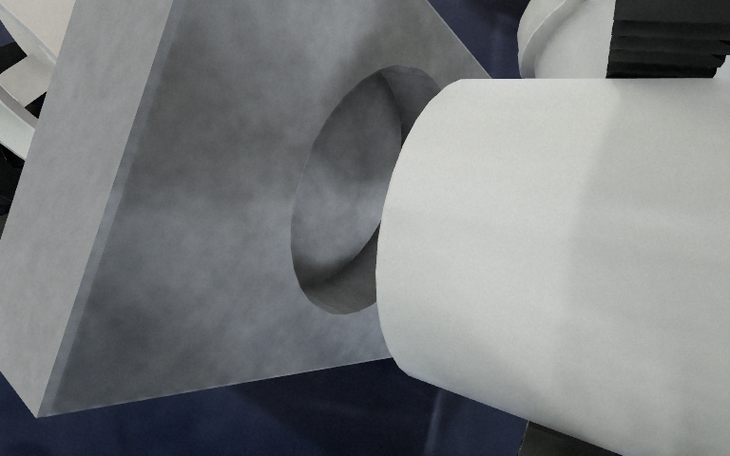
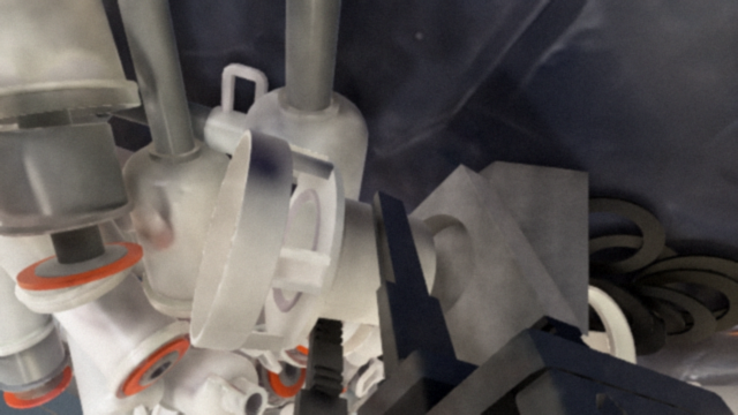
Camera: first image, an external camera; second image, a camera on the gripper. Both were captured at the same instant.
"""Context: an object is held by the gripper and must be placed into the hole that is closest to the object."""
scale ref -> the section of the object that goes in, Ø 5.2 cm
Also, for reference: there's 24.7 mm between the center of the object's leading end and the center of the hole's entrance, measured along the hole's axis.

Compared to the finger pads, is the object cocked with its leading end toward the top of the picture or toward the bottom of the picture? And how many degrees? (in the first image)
Down, 2 degrees

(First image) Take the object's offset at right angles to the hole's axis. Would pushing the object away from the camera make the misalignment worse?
No

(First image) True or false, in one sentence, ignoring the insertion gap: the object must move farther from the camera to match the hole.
True, it must move farther from the camera.

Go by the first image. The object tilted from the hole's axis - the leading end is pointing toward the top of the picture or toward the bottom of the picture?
Down

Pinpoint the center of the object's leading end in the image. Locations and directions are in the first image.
(454, 231)

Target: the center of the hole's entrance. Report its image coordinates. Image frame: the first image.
(384, 197)

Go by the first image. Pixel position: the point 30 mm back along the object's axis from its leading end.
(646, 266)

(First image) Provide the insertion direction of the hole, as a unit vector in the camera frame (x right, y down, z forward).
[-0.77, -0.32, 0.55]

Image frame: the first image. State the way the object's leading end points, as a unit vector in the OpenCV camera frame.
[-0.82, -0.16, 0.54]

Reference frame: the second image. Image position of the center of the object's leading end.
(402, 270)

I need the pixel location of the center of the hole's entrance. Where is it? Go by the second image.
(429, 265)

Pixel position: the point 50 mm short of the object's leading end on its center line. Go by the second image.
(302, 250)

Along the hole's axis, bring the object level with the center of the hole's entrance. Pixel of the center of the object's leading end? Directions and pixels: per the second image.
(438, 284)

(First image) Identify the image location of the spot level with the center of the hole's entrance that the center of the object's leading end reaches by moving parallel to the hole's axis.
(349, 192)
